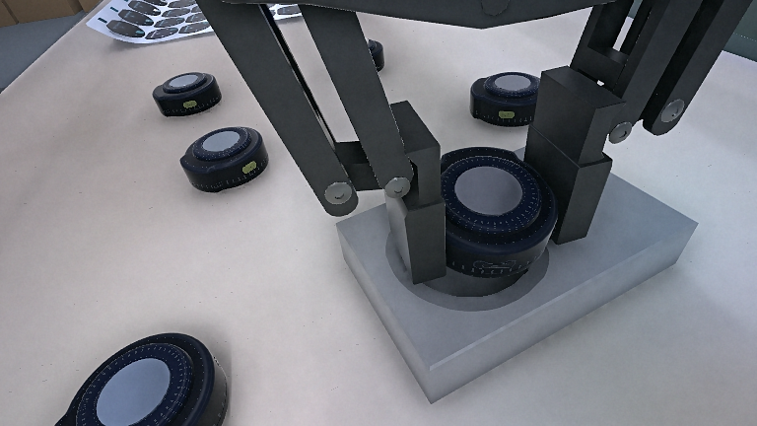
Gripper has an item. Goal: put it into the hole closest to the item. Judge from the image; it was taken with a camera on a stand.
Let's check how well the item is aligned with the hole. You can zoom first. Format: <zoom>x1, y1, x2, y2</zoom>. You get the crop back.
<zoom>350, 100, 640, 390</zoom>
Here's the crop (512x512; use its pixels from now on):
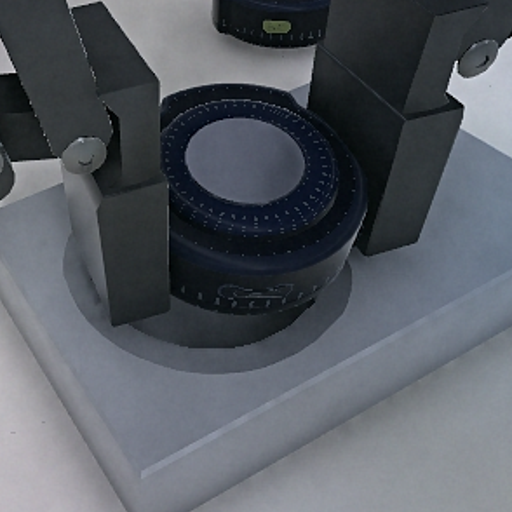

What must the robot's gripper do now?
Swing the item's back end 4° left and 8° to the far side, pivoting on its leading end. Move the item 3.6 mm left and 2.3 mm to the near side. Then push it straight in.
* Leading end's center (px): (230, 215)
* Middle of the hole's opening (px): (200, 251)
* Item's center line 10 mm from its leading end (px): (240, 164)
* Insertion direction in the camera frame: [0.10, 0.74, 0.66]
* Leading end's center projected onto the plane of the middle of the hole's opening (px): (228, 241)
